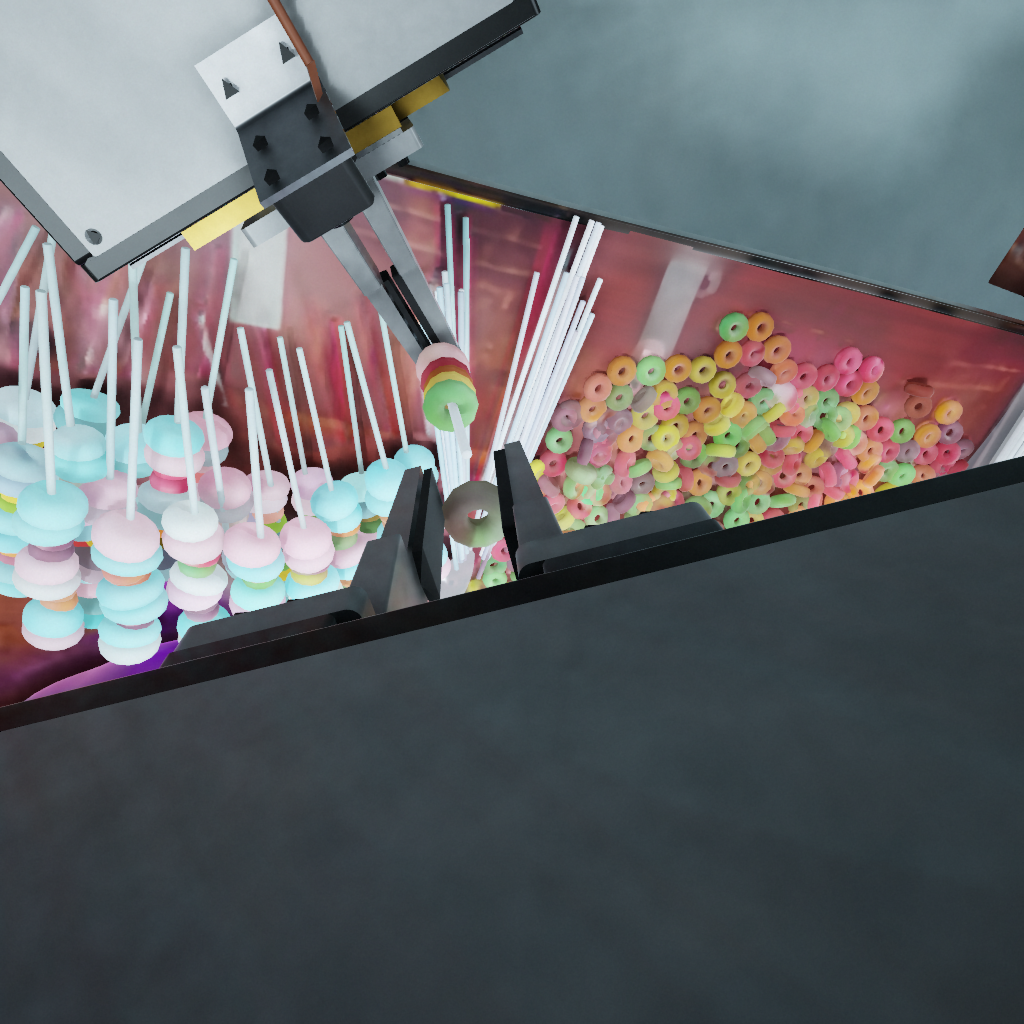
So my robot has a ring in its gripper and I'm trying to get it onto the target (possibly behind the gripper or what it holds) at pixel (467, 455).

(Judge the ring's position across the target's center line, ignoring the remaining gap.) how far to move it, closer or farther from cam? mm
farther, 1.9 mm

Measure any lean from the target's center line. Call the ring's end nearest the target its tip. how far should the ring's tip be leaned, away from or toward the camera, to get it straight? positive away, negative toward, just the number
-3°

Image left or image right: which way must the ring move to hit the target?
Image right

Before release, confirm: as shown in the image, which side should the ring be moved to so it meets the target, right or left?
Right

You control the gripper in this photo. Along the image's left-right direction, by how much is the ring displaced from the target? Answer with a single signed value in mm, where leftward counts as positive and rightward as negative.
+1.7 mm

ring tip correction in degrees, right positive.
-6
